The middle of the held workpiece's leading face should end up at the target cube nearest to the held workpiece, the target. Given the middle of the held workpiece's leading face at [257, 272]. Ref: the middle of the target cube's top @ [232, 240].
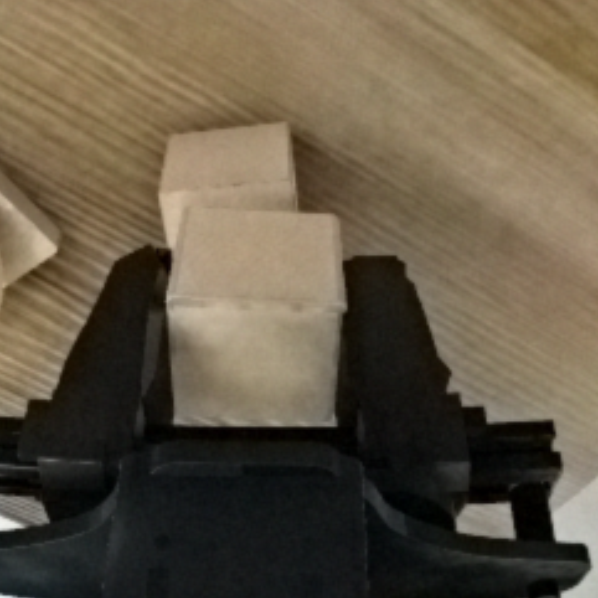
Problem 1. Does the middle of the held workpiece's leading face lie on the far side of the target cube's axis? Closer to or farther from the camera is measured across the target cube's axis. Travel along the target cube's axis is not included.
no

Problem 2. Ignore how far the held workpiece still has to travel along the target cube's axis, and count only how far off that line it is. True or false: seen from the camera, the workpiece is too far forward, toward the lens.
True

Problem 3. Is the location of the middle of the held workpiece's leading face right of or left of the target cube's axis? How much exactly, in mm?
right, 5.6 mm

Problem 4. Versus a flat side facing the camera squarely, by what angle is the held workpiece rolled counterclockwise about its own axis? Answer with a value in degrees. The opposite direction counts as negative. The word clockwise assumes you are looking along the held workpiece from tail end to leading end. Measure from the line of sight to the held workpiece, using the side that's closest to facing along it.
-2

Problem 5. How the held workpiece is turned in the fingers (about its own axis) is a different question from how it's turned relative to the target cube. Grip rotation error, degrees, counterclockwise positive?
-4°

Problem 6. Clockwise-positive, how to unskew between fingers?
-4°

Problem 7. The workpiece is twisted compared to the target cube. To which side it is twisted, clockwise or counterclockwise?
Clockwise

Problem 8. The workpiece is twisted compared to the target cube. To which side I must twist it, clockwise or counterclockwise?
Counterclockwise

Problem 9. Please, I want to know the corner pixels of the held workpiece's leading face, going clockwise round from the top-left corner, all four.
[182, 204], [342, 213], [326, 333], [180, 324]

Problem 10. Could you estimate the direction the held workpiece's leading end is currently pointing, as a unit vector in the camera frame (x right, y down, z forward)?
[0.09, -0.48, 0.87]

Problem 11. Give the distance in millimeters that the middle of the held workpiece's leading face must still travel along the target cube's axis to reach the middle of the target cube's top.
21.1 mm

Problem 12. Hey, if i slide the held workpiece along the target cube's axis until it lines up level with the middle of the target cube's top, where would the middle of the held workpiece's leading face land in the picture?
[258, 217]

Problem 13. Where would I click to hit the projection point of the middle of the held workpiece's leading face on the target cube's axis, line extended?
[229, 295]

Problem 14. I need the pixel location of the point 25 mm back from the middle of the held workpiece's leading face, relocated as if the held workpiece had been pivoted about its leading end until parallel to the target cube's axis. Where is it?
[256, 351]

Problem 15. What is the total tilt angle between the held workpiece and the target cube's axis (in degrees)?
1°
